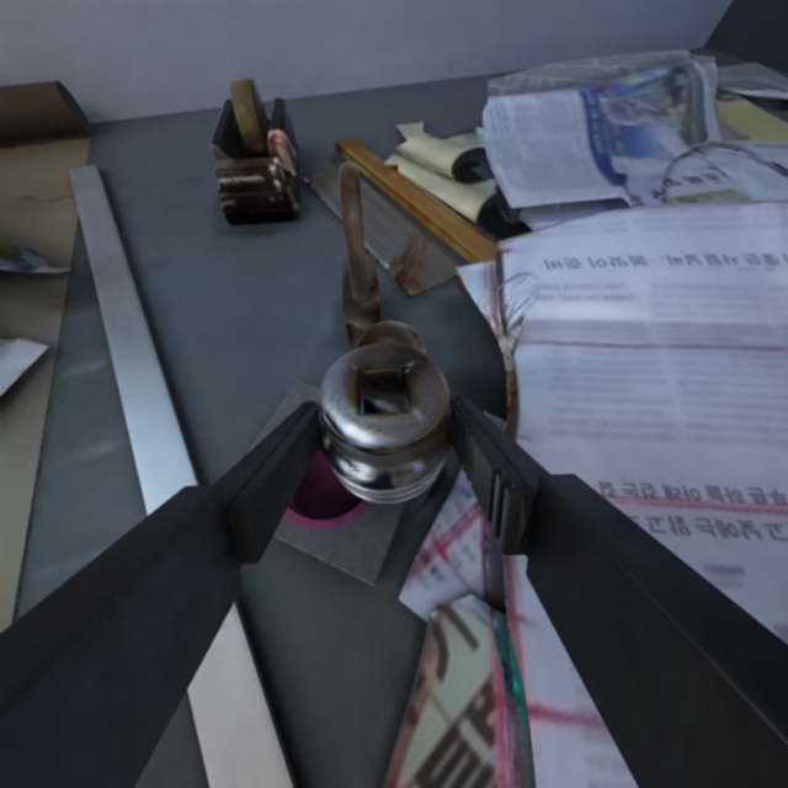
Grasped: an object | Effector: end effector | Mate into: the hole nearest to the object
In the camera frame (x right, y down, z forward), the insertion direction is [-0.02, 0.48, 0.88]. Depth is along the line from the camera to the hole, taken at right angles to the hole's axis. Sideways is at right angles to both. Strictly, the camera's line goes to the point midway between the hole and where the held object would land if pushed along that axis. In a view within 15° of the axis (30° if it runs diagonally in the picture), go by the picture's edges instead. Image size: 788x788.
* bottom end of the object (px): (387, 444)
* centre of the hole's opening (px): (326, 466)
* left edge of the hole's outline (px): (277, 485)
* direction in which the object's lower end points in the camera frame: [0.00, 0.53, 0.85]
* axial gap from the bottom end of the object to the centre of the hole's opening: 25.4 mm
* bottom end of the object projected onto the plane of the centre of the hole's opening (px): (387, 462)

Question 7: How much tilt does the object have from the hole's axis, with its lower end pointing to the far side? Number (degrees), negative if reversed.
-3.7

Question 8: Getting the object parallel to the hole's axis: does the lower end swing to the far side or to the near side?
far side
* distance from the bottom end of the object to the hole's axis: 27.3 mm
